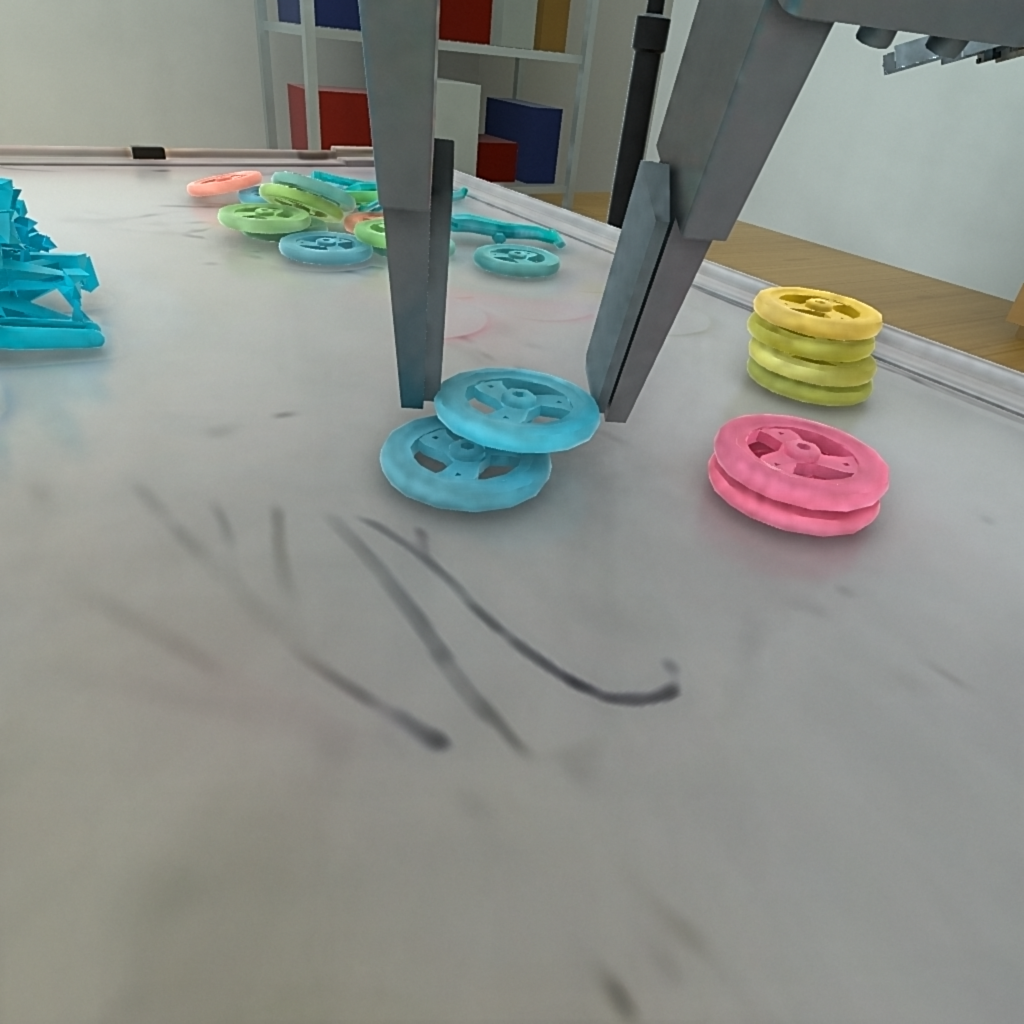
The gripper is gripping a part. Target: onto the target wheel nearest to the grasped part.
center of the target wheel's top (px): (467, 446)
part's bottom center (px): (516, 419)
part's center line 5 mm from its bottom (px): (519, 394)
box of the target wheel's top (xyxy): [383, 409, 550, 490]
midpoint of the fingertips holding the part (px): (514, 382)
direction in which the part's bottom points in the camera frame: [-0.11, 0.84, 0.53]
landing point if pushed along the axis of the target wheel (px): (514, 429)
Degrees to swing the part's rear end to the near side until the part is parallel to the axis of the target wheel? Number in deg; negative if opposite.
1.0
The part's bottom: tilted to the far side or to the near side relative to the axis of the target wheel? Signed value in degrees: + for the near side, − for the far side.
1.0
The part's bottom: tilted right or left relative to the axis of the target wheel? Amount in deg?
1.1 deg left
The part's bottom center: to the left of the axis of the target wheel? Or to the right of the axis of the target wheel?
right
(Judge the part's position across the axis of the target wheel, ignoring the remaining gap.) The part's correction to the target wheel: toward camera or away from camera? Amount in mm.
Toward camera, 8.3 mm.
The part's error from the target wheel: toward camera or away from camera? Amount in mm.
Away from camera, 8.3 mm.
